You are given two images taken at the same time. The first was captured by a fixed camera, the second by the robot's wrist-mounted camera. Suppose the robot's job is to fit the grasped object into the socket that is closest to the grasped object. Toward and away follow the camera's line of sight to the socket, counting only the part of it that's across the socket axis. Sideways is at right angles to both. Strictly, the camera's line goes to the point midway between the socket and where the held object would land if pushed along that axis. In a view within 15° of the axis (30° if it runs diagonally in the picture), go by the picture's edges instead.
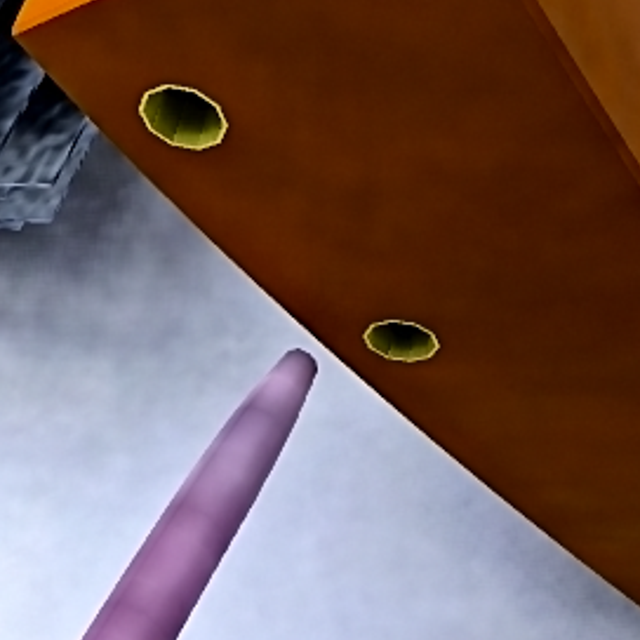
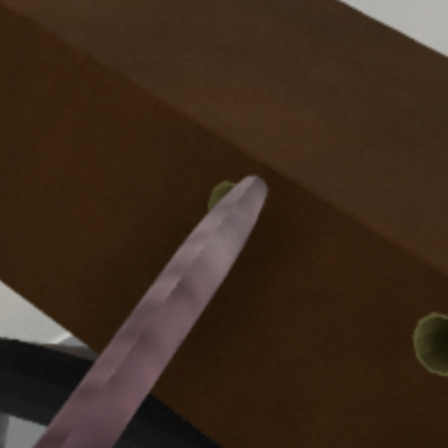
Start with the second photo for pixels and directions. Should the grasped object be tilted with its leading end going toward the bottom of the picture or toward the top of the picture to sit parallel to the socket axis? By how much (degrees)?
19° down

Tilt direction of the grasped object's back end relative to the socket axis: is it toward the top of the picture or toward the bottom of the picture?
down

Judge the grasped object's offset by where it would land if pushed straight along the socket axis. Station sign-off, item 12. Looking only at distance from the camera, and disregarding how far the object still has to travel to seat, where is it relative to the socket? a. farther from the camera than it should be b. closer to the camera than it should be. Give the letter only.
b

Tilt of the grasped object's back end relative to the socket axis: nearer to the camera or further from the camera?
nearer

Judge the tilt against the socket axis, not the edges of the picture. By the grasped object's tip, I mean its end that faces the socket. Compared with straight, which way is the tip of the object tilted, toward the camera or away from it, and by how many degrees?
Away from the camera, 21°
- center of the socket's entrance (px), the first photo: (401, 341)
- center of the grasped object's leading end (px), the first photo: (300, 364)
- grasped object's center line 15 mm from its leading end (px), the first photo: (218, 493)
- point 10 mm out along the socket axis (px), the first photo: (387, 465)
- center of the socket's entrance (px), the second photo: (230, 210)
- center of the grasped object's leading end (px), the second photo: (253, 188)
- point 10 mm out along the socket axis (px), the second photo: (155, 227)
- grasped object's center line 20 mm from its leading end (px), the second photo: (184, 288)
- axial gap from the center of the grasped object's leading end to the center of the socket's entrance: 0.36 cm
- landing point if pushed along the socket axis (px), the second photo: (280, 183)
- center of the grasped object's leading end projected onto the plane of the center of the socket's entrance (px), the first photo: (308, 321)

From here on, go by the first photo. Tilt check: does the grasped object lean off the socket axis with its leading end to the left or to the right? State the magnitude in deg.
13° right
